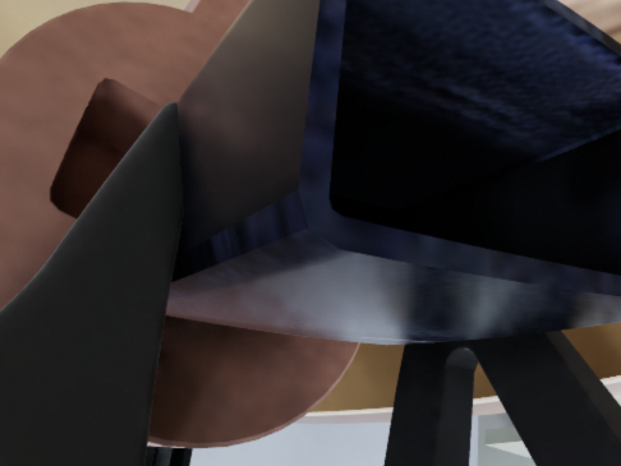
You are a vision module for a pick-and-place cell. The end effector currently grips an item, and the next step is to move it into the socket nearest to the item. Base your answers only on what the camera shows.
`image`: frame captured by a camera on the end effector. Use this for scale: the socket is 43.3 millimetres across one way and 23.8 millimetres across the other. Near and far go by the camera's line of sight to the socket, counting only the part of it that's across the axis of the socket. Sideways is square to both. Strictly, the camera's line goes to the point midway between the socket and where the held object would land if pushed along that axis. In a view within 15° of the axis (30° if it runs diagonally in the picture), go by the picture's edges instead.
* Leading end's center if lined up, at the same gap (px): [228, 176]
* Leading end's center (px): [276, 252]
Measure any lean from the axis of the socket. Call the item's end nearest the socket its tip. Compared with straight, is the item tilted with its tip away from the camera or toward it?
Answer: It's tilted with its tip away from the camera.
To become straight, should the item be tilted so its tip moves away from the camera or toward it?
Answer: It should be tilted so its tip moves toward the camera.
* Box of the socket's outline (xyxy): [44, 72, 318, 314]
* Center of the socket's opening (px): [200, 197]
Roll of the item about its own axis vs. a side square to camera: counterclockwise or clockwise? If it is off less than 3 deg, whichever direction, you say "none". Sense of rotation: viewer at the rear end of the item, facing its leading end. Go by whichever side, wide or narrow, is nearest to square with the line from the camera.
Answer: Clockwise
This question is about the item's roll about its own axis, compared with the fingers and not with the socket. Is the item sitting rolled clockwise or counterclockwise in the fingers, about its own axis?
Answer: Counterclockwise
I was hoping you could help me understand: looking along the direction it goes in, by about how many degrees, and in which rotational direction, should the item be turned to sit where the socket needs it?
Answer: 9° clockwise
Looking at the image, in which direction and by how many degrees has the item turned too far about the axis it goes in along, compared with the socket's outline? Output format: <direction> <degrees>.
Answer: counterclockwise 9
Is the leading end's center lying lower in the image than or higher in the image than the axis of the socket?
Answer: Lower
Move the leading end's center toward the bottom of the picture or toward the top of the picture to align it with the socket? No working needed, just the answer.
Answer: Up
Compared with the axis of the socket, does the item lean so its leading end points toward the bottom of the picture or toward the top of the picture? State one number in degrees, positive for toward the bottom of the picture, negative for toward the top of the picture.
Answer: -1
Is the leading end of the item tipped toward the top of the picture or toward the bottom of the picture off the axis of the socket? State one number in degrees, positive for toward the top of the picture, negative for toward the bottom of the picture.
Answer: 1
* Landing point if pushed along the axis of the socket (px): [245, 267]
